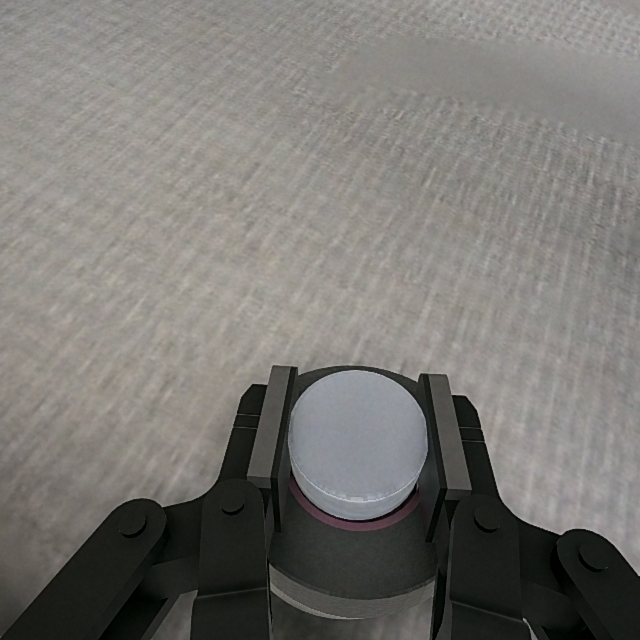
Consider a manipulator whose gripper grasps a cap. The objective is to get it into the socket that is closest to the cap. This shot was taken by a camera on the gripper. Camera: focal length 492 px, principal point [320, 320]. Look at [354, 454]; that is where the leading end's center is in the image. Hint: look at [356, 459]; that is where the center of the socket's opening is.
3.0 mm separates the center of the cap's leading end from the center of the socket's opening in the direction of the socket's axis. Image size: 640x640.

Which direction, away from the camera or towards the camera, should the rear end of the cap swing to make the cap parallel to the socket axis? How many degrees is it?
away, 10°
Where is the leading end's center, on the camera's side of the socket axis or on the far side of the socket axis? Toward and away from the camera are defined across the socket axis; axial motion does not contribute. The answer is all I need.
camera's side
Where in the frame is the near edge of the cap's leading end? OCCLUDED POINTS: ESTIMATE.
[347, 521]
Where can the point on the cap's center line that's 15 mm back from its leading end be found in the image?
[357, 431]
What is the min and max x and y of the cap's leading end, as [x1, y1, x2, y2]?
[290, 397, 418, 521]
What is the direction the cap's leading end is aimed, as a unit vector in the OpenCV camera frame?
[0.01, 0.60, 0.80]
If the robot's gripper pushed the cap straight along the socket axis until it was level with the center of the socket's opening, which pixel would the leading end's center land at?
[354, 460]
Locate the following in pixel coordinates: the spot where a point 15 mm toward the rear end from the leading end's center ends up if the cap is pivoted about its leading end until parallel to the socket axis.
[358, 422]
